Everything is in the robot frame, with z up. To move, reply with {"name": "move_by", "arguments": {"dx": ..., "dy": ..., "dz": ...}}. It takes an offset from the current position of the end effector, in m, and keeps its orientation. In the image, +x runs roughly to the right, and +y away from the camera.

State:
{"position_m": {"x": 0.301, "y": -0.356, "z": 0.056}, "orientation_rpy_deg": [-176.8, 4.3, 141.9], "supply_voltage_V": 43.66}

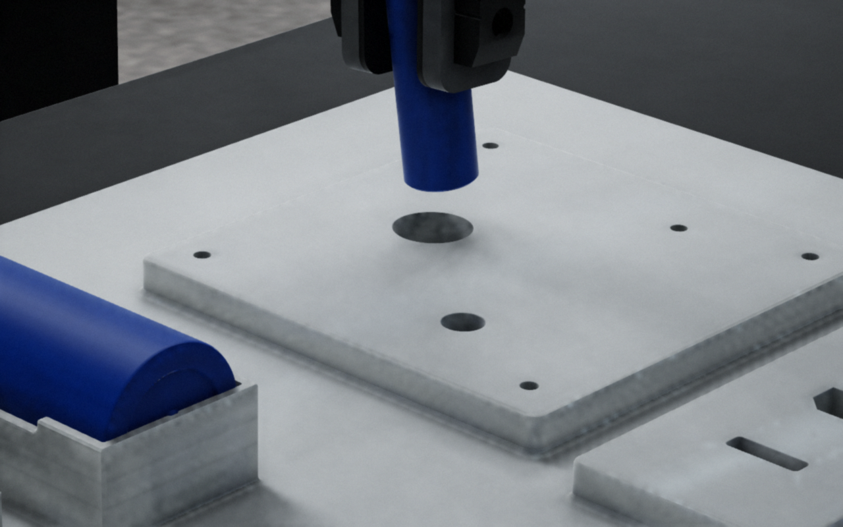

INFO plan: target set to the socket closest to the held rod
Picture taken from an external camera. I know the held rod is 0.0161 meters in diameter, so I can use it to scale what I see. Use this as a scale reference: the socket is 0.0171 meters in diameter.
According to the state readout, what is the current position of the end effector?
{"x": 0.301, "y": -0.356, "z": 0.056}

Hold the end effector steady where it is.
{"name": "move_by", "arguments": {"dx": 0.000, "dy": 0.000, "dz": 0.000}}

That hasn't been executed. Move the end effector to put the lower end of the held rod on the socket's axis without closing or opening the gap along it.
{"name": "move_by", "arguments": {"dx": -0.001, "dy": -0.003, "dz": 0.000}}
